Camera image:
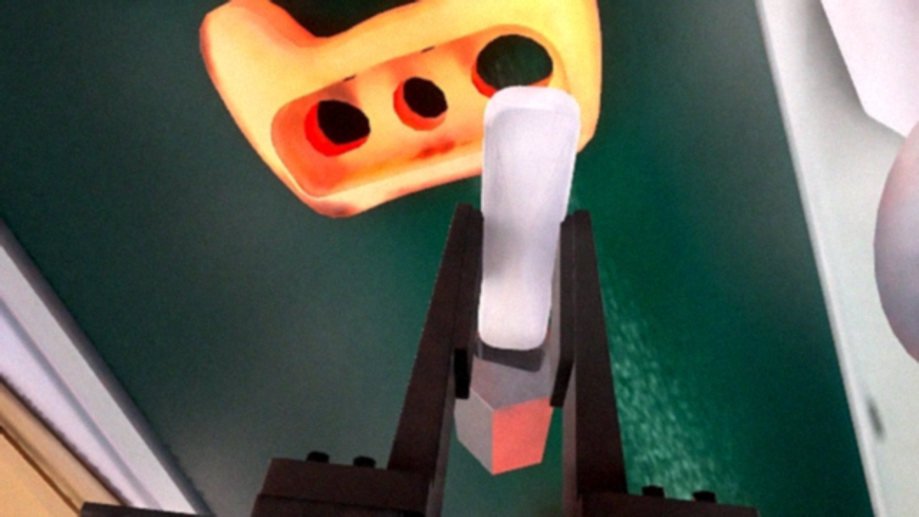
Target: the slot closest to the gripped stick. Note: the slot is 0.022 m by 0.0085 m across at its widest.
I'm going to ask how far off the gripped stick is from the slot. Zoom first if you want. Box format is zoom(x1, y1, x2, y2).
zoom(340, 200, 640, 500)
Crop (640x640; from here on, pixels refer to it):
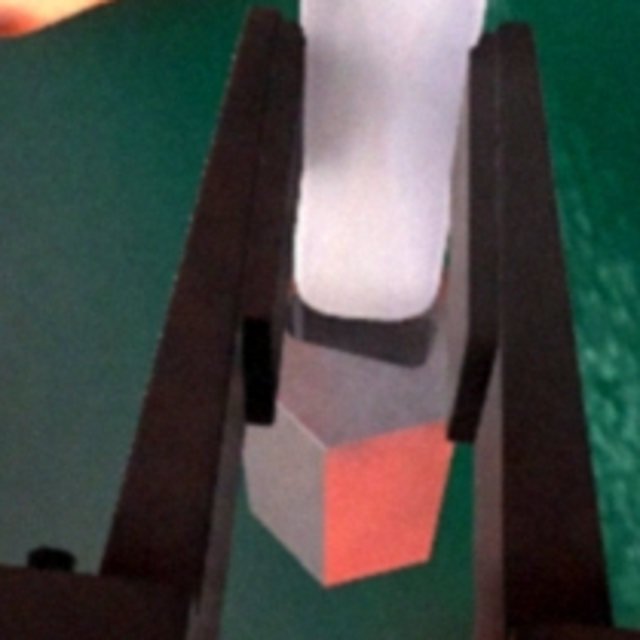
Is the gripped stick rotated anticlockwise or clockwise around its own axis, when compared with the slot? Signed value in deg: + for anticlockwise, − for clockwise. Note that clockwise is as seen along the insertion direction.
11.2
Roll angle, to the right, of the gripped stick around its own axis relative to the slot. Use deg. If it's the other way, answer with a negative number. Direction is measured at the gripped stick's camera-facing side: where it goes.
11.2
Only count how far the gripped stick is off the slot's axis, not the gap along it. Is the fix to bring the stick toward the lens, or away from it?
Toward the lens, 2.6 mm.
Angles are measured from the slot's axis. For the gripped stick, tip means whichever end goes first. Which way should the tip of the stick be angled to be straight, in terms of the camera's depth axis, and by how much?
Away from the camera, 7.4°
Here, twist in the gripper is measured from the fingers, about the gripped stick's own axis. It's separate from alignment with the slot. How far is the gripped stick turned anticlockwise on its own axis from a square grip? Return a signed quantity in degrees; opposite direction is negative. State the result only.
1.0
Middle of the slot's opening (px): (359, 328)
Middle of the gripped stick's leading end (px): (363, 305)
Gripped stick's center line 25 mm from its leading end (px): (374, 194)
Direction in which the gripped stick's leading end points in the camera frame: [0.01, 0.69, 0.73]
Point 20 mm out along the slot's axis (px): (363, 259)
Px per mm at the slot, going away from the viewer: 6.2
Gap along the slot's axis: 2.4 mm
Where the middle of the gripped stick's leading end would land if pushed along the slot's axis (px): (363, 313)
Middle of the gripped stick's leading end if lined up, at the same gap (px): (359, 321)
